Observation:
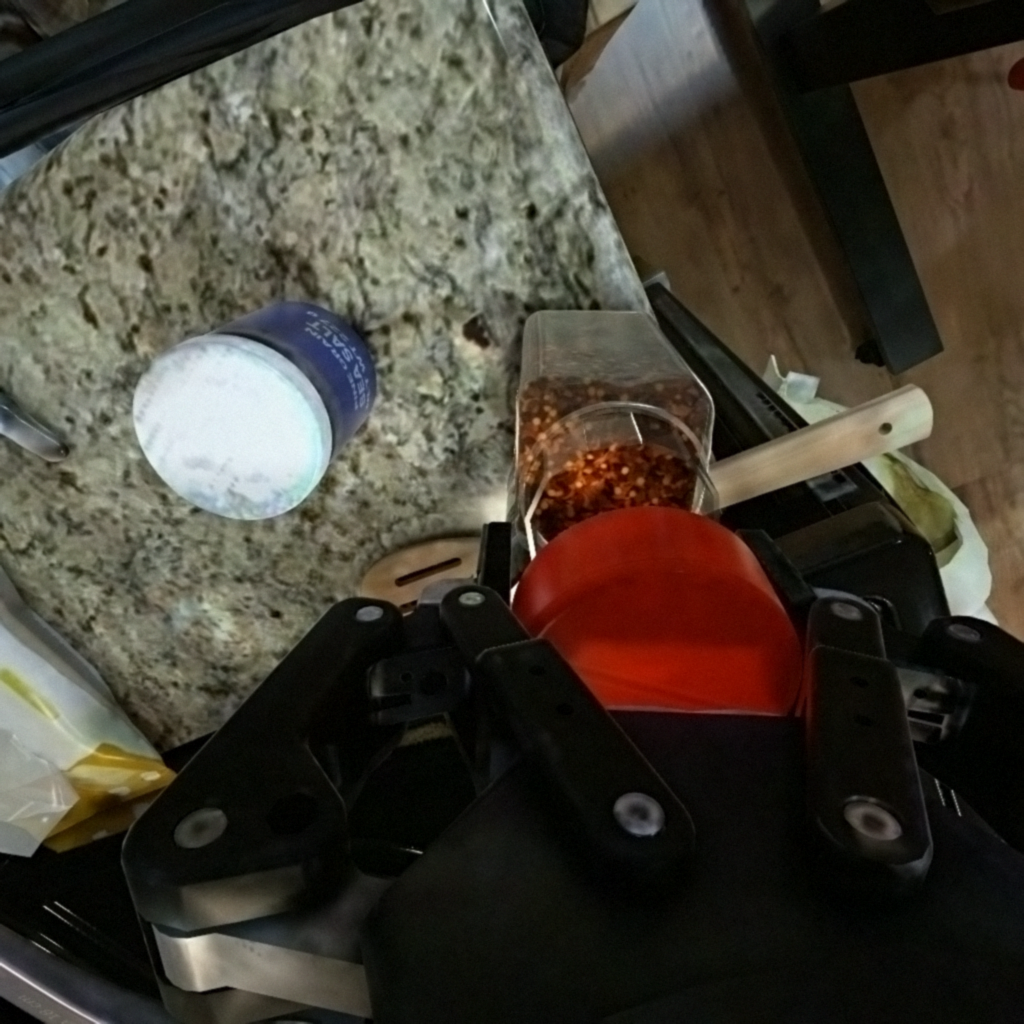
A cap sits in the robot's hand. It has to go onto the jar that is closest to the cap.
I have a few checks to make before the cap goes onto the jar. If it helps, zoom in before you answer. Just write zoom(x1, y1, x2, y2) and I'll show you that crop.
zoom(440, 340, 900, 800)
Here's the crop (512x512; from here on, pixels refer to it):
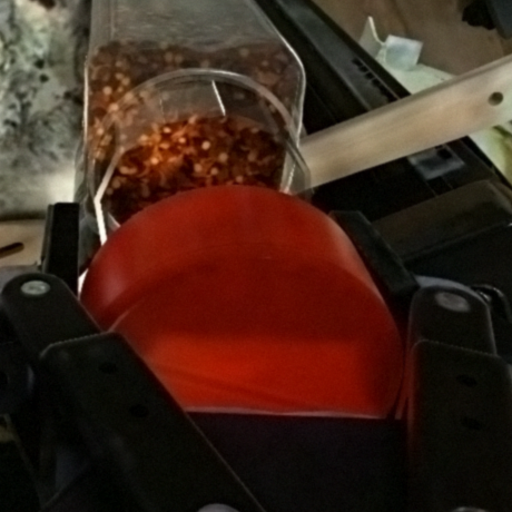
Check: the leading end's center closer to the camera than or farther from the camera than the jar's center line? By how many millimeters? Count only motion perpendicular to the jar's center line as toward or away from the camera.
Farther, 6 mm
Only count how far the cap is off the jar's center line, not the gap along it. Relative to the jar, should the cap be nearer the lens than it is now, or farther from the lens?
Nearer
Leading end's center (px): (219, 309)
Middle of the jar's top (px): (203, 211)
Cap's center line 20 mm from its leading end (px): (236, 380)
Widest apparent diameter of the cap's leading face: 287 px
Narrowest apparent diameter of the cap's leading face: 226 px
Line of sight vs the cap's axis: 39°
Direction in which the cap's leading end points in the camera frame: [0.03, -0.47, 0.88]
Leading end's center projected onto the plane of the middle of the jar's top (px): (203, 234)
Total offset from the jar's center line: 6 mm
